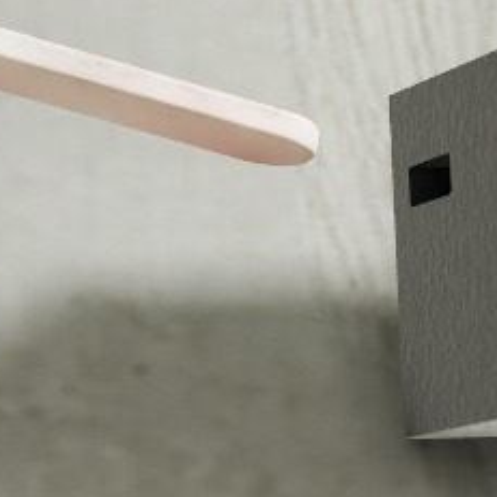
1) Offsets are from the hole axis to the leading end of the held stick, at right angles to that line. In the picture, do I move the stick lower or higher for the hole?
Move it lower in the picture.
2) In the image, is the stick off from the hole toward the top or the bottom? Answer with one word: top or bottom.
top
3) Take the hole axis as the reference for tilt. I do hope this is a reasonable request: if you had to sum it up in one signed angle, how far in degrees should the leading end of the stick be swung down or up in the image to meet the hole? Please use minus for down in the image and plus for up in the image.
+15°
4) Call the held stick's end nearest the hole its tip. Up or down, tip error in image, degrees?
Down 15°
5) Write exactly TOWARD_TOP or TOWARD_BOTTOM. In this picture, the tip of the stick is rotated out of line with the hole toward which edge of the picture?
TOWARD_BOTTOM
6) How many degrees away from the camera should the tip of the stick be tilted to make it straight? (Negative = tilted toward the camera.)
-3°
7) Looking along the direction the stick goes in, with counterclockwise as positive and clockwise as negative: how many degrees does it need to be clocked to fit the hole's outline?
-5°
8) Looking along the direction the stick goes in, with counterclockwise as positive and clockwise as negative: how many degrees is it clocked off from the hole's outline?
5°
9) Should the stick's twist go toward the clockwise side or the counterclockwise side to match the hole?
clockwise
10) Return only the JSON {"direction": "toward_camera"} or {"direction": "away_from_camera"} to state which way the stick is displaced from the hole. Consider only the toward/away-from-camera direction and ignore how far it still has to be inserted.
{"direction": "toward_camera"}
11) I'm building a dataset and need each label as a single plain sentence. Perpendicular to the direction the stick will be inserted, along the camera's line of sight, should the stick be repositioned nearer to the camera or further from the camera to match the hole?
It should be repositioned further from the camera.
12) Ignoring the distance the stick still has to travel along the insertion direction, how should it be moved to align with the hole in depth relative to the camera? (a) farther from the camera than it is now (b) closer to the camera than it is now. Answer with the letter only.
a
